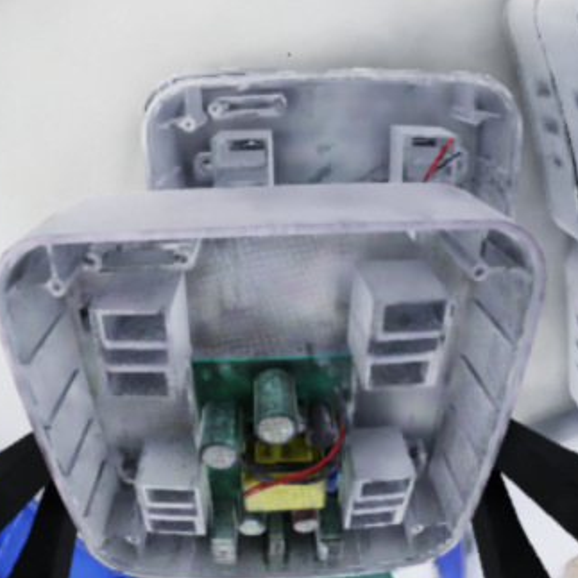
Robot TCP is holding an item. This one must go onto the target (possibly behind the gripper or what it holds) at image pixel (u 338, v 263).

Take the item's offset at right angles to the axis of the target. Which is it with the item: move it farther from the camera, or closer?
Move it closer to the camera, 20.0 mm.

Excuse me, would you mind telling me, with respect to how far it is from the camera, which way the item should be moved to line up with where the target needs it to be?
Nearer the camera

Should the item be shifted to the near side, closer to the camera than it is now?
Yes

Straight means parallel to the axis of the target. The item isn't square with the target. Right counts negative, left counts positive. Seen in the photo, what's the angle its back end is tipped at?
-5°

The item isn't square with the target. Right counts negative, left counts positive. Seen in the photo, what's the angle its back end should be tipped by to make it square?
5°

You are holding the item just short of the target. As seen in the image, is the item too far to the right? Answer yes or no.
No
